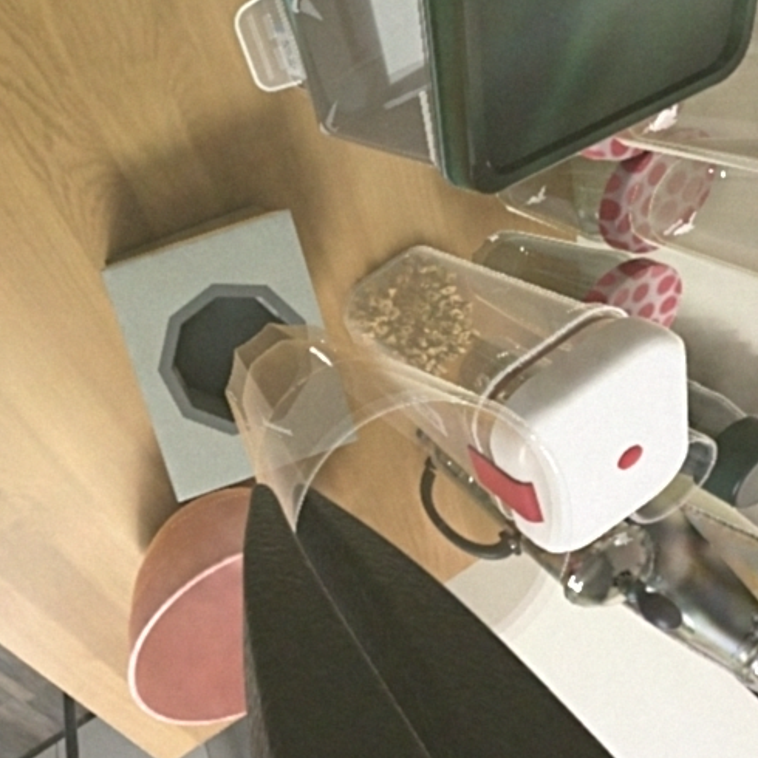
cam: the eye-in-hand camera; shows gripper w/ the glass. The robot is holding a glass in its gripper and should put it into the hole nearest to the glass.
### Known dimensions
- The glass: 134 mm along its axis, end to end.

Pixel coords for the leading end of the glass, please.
[285, 380]

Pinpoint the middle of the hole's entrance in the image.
[236, 358]

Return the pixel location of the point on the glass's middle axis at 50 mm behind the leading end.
[319, 416]

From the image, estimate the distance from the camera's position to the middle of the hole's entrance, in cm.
27.8 cm

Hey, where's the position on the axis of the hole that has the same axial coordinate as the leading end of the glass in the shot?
[239, 362]

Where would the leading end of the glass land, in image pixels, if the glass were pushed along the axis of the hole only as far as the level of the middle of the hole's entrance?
[281, 375]

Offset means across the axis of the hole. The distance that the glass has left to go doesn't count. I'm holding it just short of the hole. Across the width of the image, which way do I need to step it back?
To the left.

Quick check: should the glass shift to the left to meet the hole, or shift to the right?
It should shift to the left.

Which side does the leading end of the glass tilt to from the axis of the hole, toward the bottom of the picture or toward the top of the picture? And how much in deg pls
Up, 0.8°

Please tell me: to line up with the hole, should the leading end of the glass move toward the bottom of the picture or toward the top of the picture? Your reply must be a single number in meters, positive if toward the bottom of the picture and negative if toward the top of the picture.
-0.0107

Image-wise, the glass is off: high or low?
Low

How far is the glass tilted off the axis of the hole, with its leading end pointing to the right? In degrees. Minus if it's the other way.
-0.1

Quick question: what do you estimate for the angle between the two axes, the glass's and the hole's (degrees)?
0.8°
